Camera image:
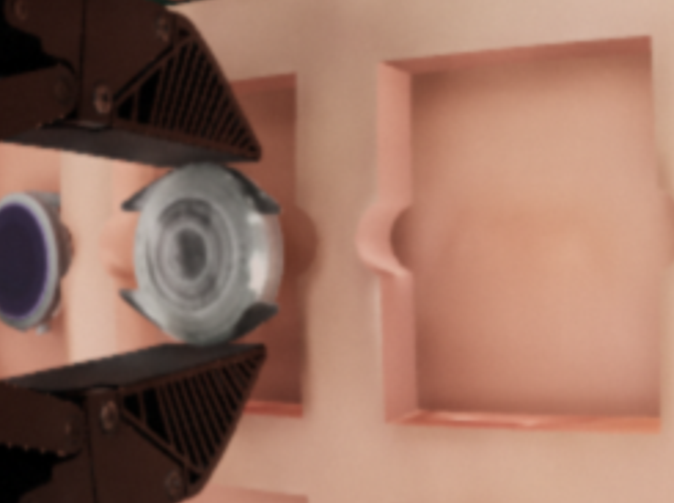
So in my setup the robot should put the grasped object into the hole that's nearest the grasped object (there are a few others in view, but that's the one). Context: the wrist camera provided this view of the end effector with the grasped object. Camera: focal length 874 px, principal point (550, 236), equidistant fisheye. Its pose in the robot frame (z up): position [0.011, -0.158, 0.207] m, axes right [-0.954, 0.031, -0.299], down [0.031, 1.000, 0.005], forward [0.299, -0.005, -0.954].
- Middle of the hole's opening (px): (198, 248)
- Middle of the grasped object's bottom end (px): (216, 254)
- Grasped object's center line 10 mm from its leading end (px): (188, 254)
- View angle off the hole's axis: 40°
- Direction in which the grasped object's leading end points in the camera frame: [0.30, 0.00, 0.95]
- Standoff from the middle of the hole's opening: 3.0 mm
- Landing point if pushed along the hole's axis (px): (223, 253)
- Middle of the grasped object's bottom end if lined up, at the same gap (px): (190, 248)
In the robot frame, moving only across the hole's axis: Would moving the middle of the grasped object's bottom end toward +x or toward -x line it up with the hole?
+x
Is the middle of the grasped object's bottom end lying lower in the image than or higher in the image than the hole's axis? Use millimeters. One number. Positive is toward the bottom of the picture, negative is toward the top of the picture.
1.5
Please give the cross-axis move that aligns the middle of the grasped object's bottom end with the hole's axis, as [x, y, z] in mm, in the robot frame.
[8.0, -1.5, 0.0]
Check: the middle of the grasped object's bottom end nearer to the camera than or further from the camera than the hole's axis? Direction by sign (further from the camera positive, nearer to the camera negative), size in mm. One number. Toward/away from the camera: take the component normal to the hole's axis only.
-8.0
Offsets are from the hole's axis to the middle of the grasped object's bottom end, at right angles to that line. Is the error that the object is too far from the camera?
No
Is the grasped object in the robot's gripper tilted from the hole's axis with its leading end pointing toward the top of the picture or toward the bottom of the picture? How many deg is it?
0°
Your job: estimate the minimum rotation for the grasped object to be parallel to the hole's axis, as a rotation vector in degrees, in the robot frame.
[0, 0, 0]
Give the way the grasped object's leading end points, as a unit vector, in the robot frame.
[0.00, 0.01, -1.00]
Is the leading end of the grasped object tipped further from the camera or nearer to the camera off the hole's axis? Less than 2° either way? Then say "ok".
ok
